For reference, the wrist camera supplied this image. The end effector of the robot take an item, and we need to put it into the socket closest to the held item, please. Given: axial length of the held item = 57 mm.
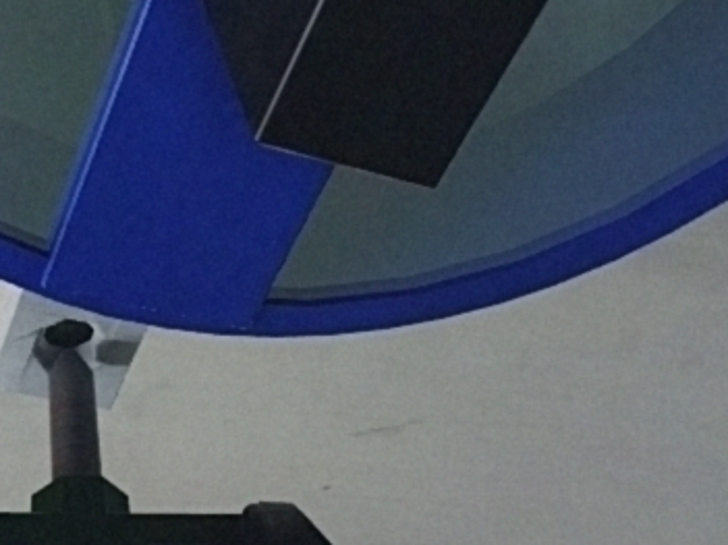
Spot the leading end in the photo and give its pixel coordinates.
(69, 352)
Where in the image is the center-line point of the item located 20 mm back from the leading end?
(75, 462)
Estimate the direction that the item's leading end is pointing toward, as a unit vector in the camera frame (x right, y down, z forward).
[-0.08, -0.64, 0.76]
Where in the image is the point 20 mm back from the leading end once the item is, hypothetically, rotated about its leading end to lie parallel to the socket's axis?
(81, 462)
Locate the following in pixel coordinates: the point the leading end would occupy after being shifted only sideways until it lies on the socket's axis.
(71, 350)
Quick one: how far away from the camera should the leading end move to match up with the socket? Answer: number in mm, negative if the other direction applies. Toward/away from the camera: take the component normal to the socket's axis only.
-0.4
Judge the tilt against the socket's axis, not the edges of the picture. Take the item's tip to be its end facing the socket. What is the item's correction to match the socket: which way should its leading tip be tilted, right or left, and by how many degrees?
Left, 2 degrees
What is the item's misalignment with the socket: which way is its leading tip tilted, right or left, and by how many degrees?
Right, 2 degrees
